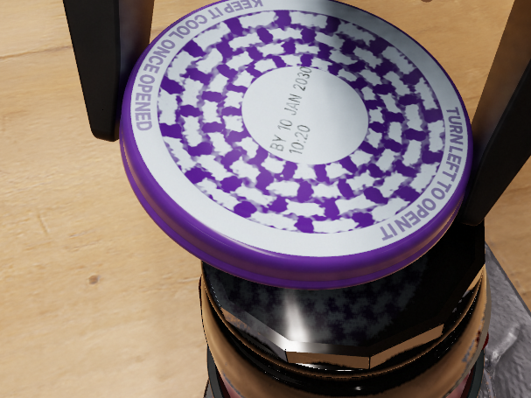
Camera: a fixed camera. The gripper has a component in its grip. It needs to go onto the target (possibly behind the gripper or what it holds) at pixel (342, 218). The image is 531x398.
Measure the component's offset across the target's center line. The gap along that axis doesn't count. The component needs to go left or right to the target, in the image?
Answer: Right
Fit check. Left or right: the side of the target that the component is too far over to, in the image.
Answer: Left
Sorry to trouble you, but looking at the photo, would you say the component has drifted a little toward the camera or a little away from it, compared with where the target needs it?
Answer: away
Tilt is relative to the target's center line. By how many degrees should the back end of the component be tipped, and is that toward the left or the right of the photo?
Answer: 11°, toward the left.
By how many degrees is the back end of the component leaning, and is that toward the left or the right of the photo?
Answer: 11°, toward the right.
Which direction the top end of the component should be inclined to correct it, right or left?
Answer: It should be inclined to the left.
